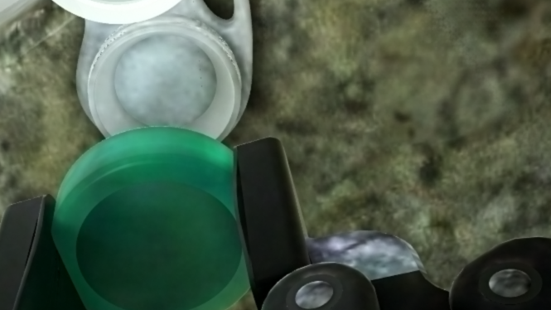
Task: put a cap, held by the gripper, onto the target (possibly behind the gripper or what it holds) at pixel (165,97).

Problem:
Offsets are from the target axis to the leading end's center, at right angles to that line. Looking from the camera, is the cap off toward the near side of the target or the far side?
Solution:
Far side

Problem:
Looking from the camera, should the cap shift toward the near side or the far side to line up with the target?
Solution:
Near side

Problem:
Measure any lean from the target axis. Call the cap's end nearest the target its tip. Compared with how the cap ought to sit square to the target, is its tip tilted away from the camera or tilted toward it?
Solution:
Toward it

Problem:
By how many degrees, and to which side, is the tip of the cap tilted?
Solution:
2° to the left

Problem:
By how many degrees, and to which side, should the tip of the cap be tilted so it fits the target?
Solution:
2° to the right
